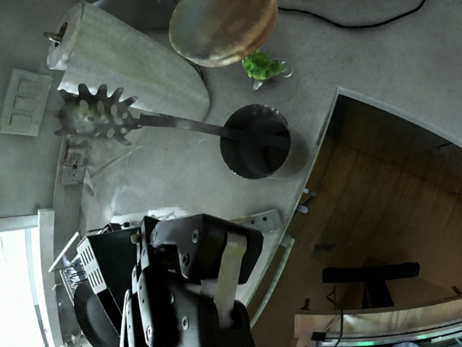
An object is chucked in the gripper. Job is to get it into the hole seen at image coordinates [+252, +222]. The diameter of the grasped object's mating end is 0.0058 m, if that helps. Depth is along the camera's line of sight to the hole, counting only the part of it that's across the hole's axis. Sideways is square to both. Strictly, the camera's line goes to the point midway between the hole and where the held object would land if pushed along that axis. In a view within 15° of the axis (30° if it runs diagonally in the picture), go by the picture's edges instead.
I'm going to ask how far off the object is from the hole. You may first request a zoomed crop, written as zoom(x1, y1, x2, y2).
zoom(210, 170, 310, 270)
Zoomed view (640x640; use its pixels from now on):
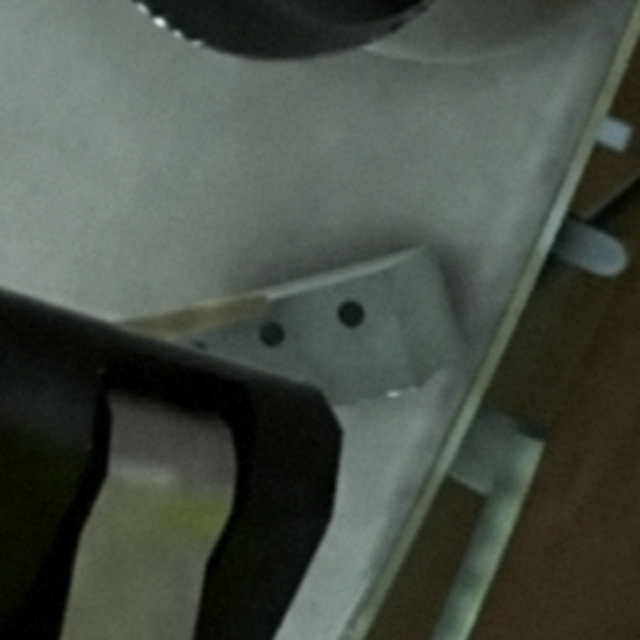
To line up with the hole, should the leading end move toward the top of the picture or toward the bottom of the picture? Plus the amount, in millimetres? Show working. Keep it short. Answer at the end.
Leading end at (260, 303), hole at (271, 334)
Gap along the axis ≈ 0.6 mm
Pushed straight in, it lands at (261, 302)
Its miss has a component of 32.8 px toward the top of the picture
Scale that way ≈ 4.02 px/mm
Offset = 32.8 / 4.02 = 8.2 mm
Final answer: down, 8.2 mm
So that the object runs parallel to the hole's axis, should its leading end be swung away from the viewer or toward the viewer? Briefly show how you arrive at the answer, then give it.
If it were straight, the object would be seen about 24° from end-on
It's seen about 20° from end-on
Its rear end leans 24 - 20 = 4° toward the viewer, so its leading end points away from the viewer
Final answer: toward
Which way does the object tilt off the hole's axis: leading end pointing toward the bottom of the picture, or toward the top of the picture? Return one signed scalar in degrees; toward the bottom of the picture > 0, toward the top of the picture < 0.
4
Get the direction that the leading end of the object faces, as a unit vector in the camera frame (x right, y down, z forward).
[0.41, 0.10, 0.91]
